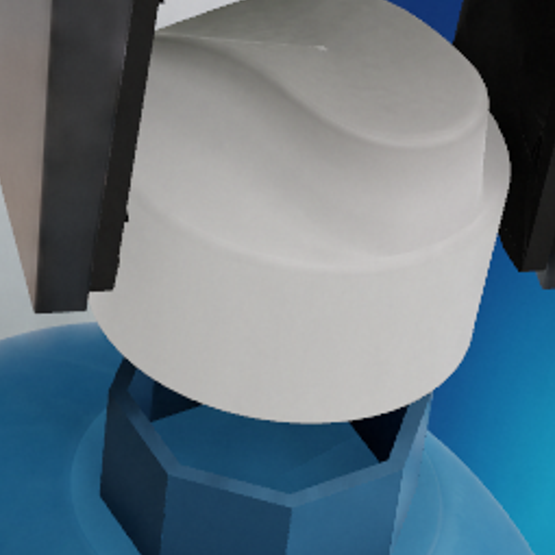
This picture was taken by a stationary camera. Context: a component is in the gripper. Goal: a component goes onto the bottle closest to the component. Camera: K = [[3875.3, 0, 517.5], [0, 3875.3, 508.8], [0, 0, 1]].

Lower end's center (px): (280,294)
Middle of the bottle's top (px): (272,387)
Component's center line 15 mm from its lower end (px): (305,145)
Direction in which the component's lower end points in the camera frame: [-0.17, 0.74, 0.66]
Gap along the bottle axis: 8 mm
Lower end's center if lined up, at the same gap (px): (281,318)
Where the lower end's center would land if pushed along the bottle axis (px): (272,362)
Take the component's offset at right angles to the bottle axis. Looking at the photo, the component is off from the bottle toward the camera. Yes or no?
No
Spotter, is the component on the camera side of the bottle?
No
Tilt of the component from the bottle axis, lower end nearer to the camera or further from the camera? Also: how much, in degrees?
5 degrees nearer
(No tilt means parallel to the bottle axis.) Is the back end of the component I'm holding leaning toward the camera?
No.
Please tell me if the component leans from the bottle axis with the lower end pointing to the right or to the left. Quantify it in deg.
2 degrees left
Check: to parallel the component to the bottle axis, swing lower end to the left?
No
